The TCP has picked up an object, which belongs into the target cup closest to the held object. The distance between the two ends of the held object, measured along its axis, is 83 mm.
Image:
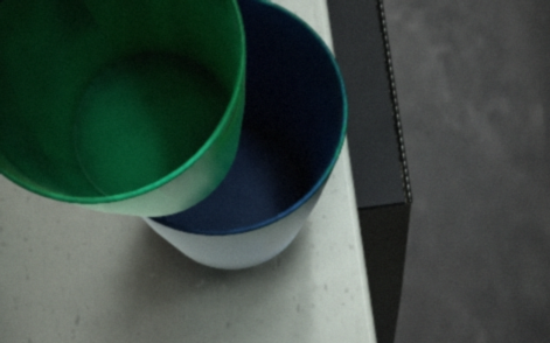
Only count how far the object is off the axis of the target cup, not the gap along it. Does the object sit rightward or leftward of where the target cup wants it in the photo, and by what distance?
Leftward, 19.9 mm

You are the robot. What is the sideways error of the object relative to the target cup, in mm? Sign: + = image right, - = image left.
-19.9 mm

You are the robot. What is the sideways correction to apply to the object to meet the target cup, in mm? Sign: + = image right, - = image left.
+19.9 mm

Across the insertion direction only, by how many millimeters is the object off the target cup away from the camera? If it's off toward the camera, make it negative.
-7.3 mm

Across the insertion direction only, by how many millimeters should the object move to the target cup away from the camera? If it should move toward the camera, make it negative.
+7.3 mm

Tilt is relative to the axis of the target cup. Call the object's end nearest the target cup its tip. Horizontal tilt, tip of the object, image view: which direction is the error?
Right

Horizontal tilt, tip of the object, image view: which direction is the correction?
Left

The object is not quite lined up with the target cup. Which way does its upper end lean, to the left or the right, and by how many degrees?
To the left, 7°

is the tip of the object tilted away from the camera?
yes

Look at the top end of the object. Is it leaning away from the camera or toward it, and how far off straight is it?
Toward the camera, 5 degrees

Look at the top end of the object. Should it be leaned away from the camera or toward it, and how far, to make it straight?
Away from the camera, 5 degrees
